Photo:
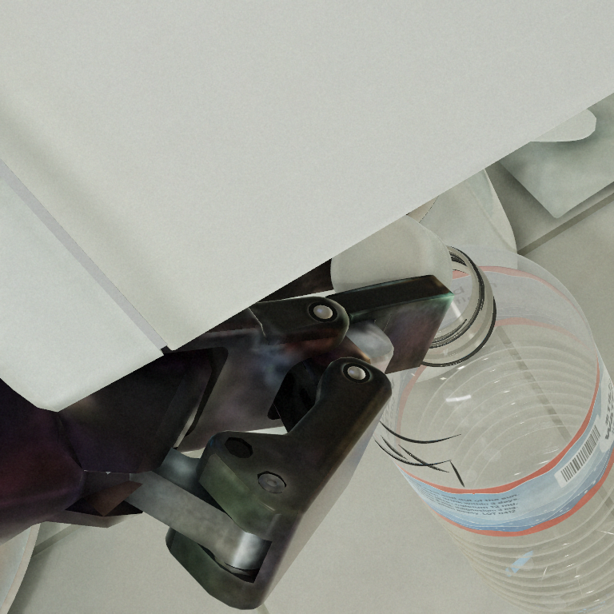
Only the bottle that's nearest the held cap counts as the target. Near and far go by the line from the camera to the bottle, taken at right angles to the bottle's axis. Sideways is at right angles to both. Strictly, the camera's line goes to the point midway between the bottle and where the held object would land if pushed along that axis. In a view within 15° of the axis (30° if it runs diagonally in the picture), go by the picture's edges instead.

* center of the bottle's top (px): [426, 288]
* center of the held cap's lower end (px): [401, 278]
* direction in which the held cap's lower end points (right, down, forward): [0.42, 0.27, 0.87]
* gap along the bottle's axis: 11.1 mm
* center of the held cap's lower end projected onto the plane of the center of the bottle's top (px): [412, 296]
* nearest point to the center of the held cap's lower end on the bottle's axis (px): [415, 270]
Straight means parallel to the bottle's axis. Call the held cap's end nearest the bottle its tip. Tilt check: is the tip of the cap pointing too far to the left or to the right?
right
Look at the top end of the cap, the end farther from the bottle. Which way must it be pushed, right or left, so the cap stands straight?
Right
